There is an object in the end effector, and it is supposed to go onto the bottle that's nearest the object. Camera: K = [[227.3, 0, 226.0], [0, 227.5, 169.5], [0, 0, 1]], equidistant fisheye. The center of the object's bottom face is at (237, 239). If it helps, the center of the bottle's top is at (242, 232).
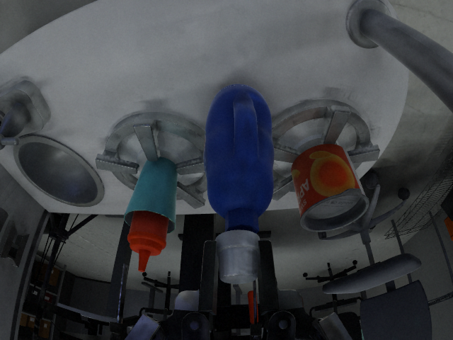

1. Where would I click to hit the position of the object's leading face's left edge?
(215, 240)
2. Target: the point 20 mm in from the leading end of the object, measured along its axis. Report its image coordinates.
(238, 273)
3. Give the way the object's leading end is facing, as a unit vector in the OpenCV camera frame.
[0.00, -0.73, 0.69]
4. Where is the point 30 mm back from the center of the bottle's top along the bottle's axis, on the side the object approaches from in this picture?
(243, 282)
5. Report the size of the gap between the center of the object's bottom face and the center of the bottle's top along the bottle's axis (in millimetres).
6 mm
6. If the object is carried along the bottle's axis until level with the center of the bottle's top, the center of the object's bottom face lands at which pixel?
(237, 230)
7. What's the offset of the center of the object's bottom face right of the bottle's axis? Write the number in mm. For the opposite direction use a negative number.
-3
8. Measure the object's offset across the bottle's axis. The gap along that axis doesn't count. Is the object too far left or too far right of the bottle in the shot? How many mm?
Left, 3 mm
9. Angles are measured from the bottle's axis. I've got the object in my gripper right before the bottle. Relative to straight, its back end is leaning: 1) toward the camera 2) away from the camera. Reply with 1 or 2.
1
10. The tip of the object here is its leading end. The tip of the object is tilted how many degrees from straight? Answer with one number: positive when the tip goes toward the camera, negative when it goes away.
-3°
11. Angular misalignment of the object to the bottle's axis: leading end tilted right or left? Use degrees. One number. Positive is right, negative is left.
0
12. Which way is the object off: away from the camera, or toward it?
toward
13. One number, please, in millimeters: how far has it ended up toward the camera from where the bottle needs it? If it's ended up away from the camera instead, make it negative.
+3 mm
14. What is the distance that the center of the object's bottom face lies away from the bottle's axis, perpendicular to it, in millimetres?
4 mm
